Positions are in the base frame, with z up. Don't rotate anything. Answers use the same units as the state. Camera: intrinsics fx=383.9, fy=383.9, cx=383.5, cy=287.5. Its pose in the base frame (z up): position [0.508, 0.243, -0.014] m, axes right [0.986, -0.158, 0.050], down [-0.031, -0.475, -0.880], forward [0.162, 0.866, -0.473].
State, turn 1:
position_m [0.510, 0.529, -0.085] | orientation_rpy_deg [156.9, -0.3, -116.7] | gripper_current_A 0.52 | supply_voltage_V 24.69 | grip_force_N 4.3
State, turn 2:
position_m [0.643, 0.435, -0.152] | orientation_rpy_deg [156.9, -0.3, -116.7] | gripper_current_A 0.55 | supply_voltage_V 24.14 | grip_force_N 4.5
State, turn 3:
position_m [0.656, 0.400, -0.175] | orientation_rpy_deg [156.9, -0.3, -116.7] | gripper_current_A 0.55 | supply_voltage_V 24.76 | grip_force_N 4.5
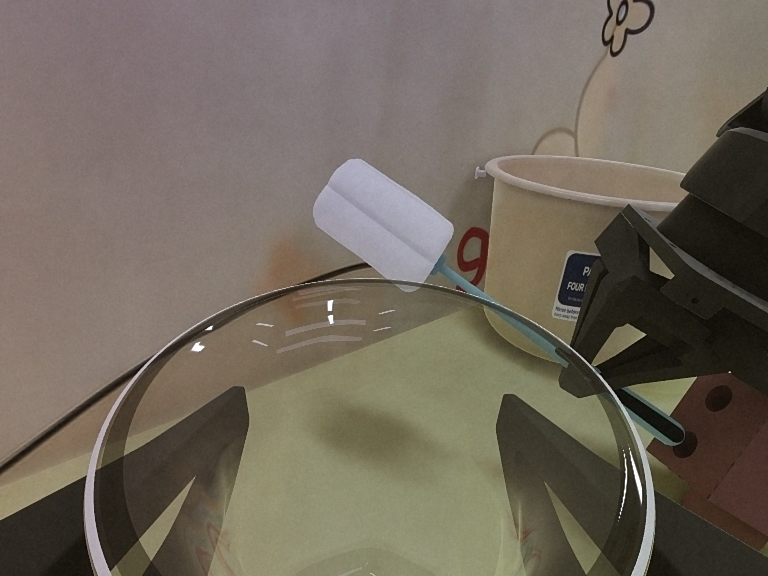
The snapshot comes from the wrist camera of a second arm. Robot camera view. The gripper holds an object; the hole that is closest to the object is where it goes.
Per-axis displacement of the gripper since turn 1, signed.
[0.146, -0.129, -0.090]
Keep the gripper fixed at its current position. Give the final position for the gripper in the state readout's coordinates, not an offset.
[0.656, 0.400, -0.175]
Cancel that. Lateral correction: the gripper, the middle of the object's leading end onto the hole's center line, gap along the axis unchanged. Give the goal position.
[0.656, 0.404, -0.178]
